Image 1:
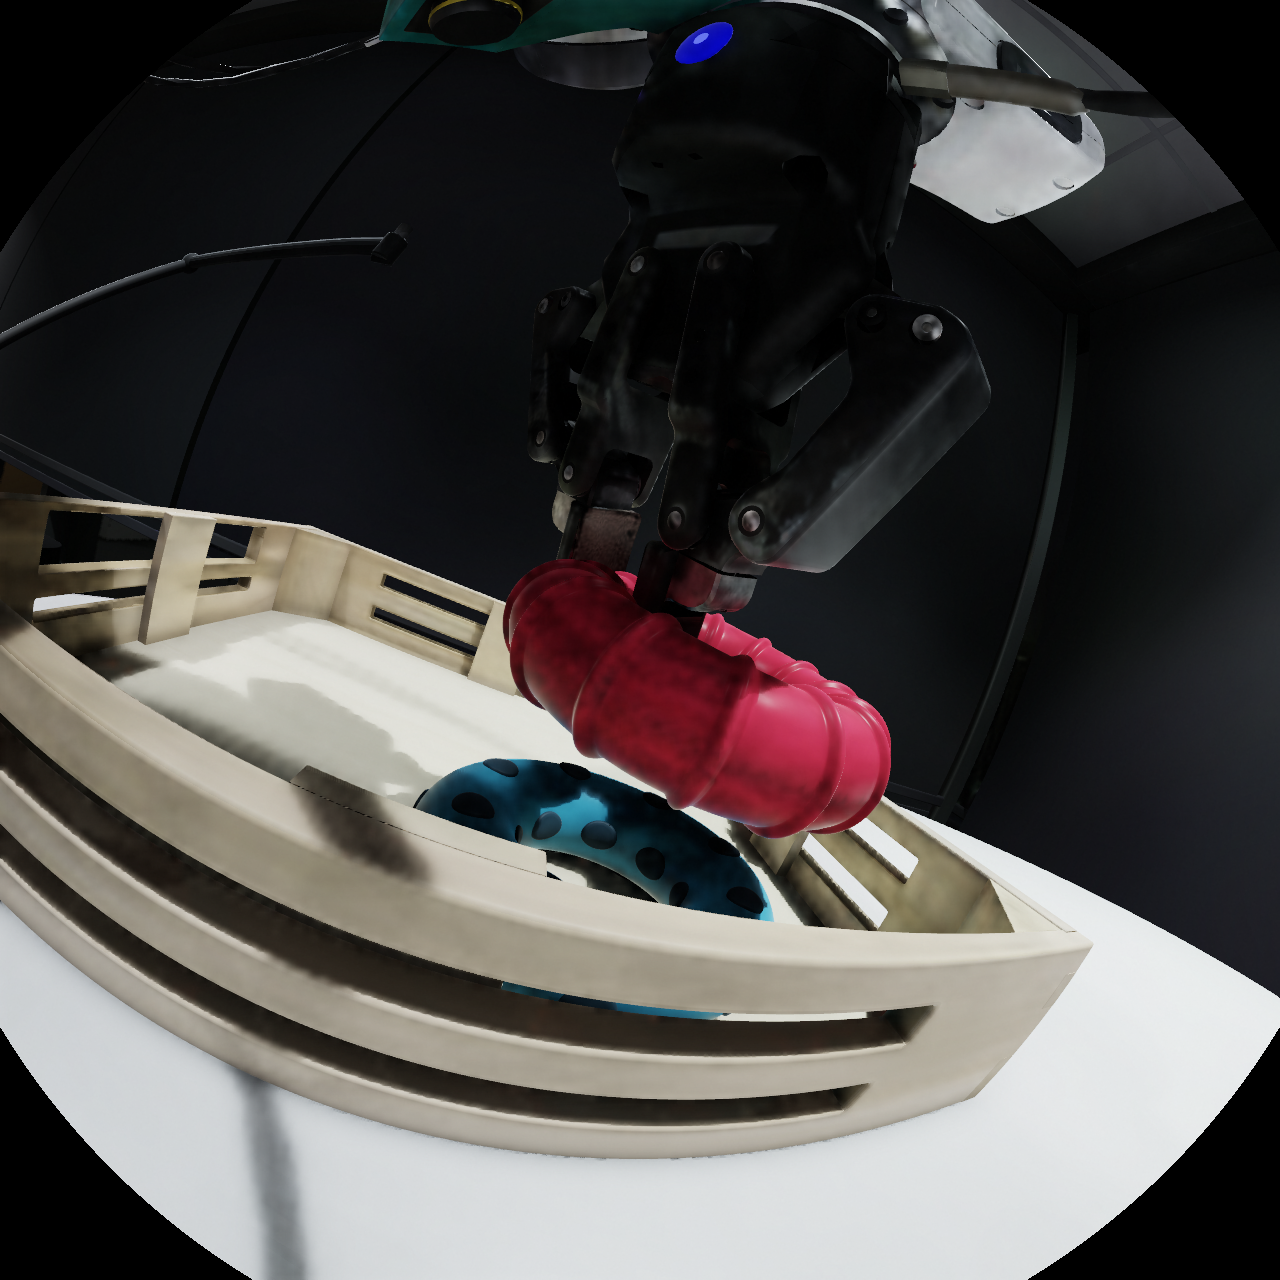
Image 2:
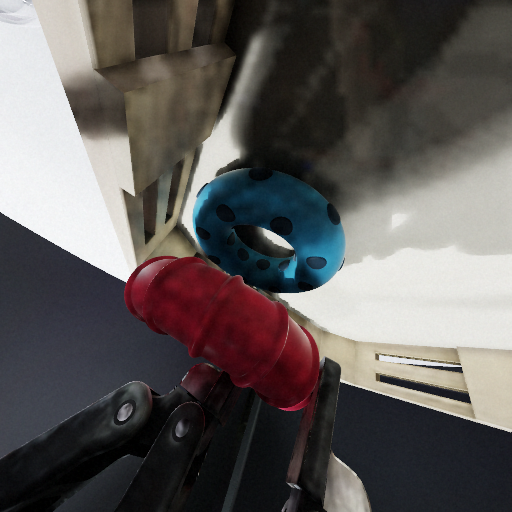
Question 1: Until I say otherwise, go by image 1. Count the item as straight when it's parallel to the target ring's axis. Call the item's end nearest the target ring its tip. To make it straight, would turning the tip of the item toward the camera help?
Yes
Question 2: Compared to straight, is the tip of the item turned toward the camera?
No
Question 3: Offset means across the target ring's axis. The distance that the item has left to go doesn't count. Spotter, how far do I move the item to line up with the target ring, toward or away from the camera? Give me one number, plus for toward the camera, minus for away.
+3.6 mm
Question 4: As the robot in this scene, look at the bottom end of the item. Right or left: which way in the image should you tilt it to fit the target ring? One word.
right
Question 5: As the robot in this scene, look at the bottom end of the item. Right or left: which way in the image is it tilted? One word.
left
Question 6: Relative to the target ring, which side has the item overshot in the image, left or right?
Right
